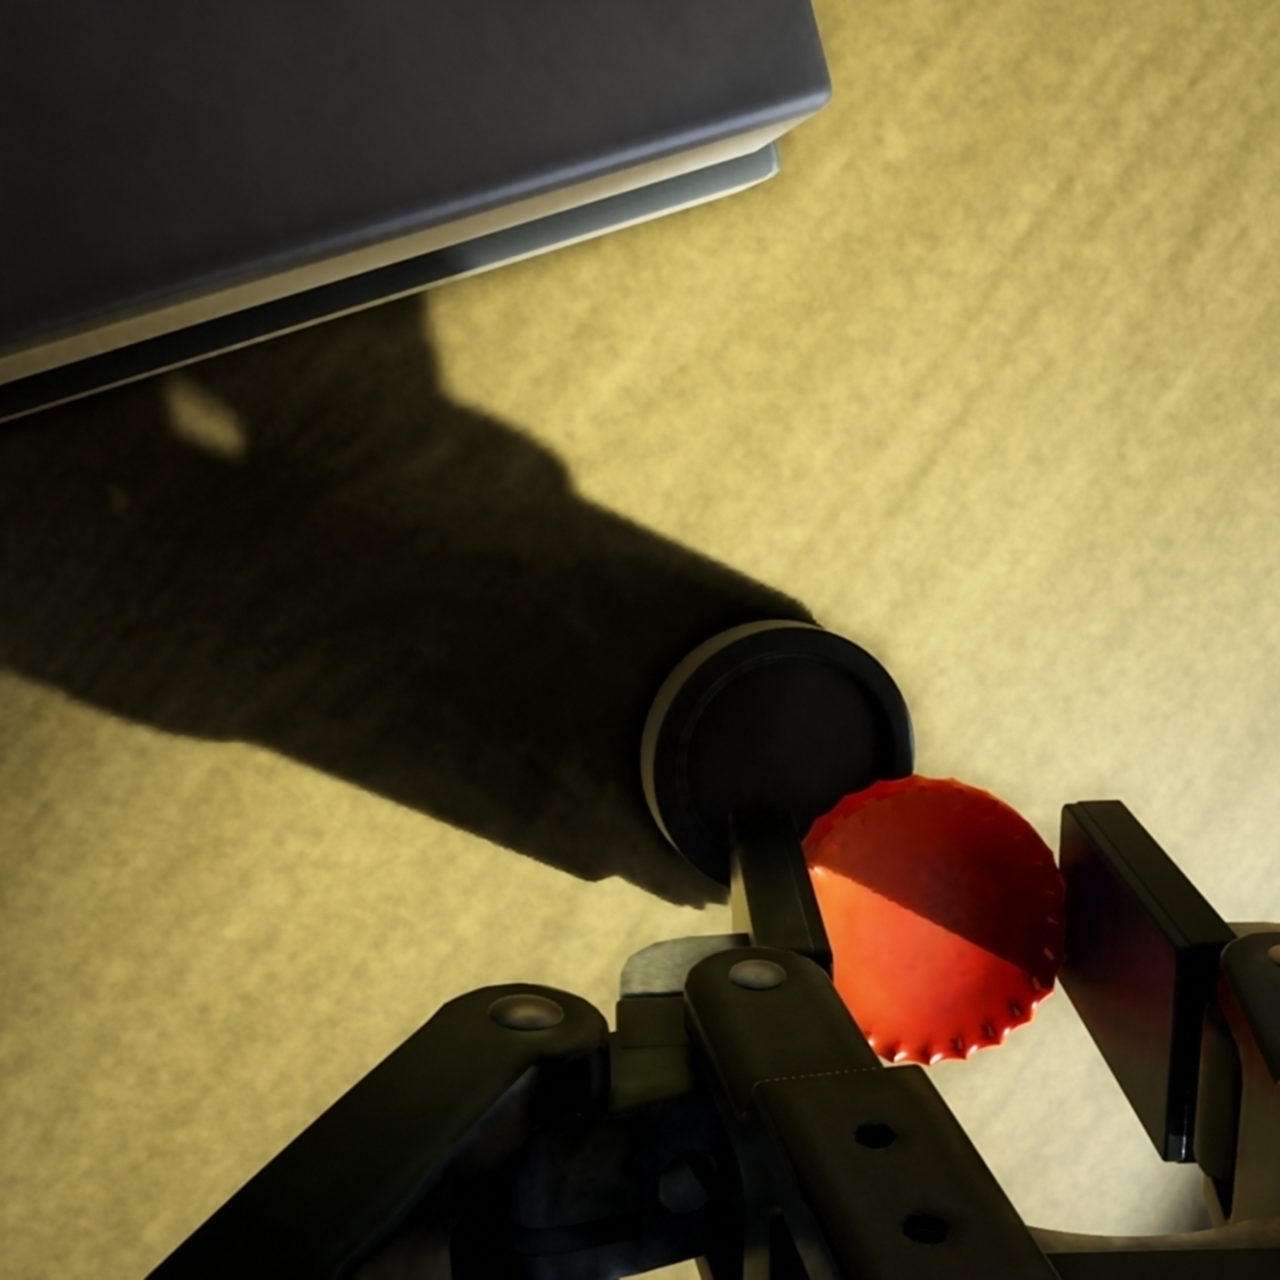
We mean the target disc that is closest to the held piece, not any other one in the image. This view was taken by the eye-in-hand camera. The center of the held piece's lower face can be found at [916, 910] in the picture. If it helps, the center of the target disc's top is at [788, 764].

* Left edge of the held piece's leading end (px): [775, 912]
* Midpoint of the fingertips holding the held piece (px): [919, 885]
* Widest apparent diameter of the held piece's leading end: 282 px
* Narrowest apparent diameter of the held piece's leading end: 269 px
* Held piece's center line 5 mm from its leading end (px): [925, 924]
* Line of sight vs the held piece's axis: 21°
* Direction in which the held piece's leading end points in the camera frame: [-0.02, -0.13, 0.99]
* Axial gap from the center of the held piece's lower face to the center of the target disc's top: 8 mm
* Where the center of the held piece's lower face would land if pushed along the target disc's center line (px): [886, 887]
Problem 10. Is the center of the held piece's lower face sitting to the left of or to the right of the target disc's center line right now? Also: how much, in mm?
13 mm right
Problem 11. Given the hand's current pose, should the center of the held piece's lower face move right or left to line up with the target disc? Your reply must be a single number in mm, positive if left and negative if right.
13
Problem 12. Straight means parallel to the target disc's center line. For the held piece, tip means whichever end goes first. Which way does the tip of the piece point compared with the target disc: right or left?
Right
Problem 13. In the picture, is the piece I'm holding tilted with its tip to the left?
No
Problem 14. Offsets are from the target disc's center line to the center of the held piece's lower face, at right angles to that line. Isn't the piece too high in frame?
No
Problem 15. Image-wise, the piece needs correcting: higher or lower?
Higher
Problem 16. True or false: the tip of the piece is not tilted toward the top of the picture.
True
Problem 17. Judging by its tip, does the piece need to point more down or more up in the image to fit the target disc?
up
